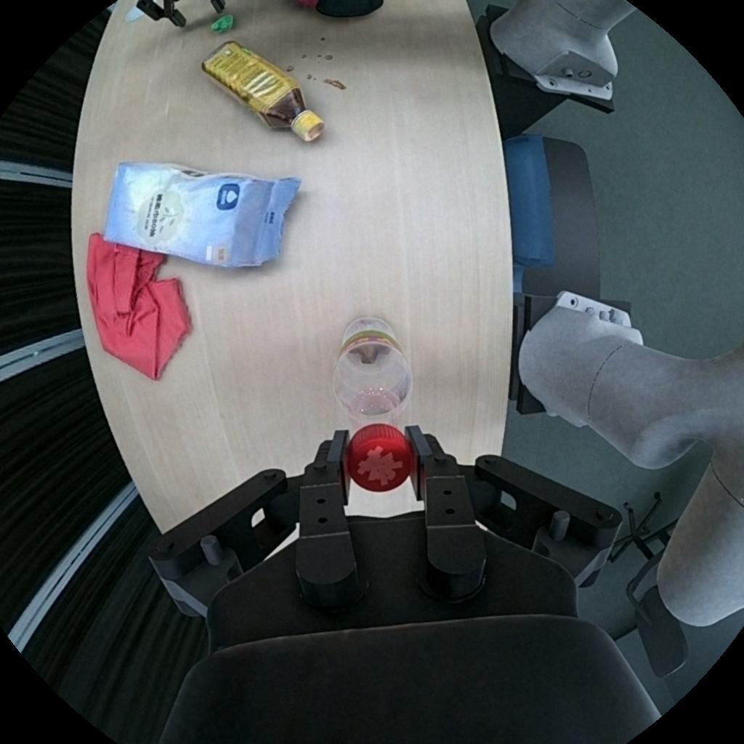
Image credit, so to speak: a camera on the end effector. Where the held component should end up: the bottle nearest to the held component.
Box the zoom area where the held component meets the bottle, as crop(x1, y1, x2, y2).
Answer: crop(330, 380, 440, 490)
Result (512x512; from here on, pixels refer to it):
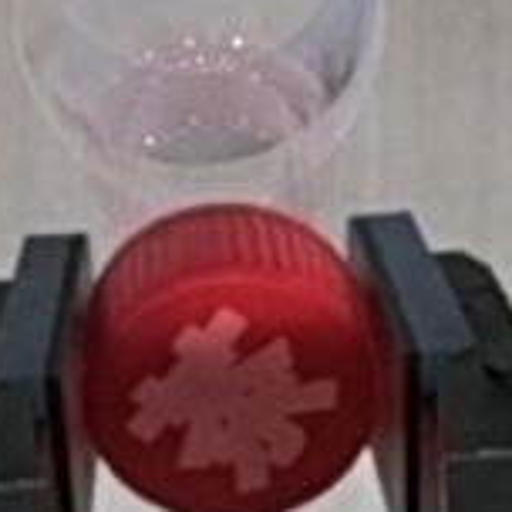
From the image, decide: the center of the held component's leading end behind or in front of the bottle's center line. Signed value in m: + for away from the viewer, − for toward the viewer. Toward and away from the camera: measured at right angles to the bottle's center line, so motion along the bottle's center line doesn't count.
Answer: +0.0001
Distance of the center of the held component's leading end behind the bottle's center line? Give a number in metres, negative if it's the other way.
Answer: +0.0001
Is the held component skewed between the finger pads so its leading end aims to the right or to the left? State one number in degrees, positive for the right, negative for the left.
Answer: 0
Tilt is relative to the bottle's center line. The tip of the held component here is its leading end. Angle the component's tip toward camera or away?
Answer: toward
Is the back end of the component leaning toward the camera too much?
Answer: Yes
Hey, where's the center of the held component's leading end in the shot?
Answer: (225, 331)
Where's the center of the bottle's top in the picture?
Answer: (216, 209)
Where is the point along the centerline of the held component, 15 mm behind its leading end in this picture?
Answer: (231, 401)
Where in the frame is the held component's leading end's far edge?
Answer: (234, 451)
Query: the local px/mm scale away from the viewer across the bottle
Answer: 7.3
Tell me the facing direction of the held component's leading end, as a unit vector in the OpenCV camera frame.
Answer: [-0.02, -0.20, 0.98]
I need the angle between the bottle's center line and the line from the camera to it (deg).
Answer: 28 degrees
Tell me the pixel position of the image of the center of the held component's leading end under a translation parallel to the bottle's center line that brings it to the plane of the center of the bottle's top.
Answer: (216, 210)
